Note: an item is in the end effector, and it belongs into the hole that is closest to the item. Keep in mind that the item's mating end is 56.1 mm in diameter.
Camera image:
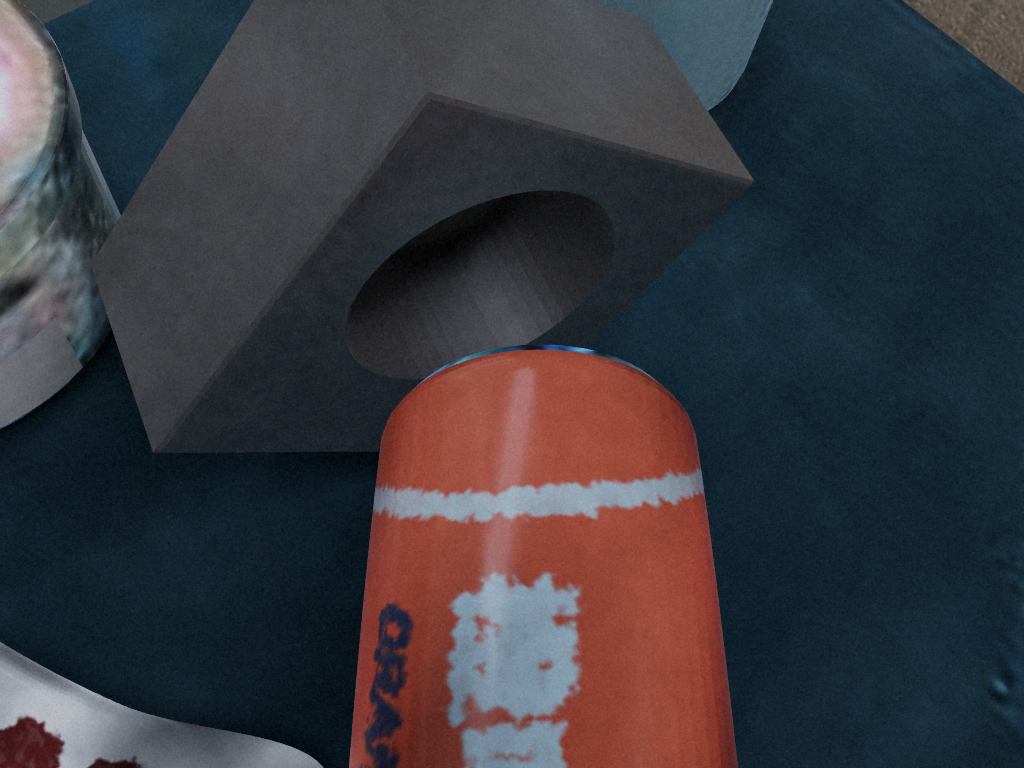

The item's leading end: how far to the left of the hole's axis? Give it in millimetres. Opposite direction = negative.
2.2
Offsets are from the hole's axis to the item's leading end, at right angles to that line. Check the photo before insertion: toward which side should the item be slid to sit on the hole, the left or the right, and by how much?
The right, 2.2 mm
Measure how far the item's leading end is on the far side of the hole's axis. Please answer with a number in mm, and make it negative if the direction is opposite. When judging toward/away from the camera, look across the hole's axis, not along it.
-8.9
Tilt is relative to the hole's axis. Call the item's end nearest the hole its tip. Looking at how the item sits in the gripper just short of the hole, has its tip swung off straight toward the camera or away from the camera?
Its tip has swung 12° away from the camera.
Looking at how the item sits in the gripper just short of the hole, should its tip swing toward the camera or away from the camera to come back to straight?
Its tip should swing 12° toward the camera.
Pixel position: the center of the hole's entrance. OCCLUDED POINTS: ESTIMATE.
(483, 291)
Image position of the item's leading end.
(538, 425)
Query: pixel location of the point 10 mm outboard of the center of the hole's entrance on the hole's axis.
(504, 332)
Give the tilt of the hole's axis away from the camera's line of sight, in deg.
60
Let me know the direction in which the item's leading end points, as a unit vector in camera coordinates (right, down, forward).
[0.00, -0.82, 0.57]
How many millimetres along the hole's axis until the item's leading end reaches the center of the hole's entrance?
34.4 mm
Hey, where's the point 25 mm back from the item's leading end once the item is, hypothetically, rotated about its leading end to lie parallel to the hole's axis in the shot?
(599, 548)
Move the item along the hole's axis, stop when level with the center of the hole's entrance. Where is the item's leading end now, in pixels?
(462, 275)
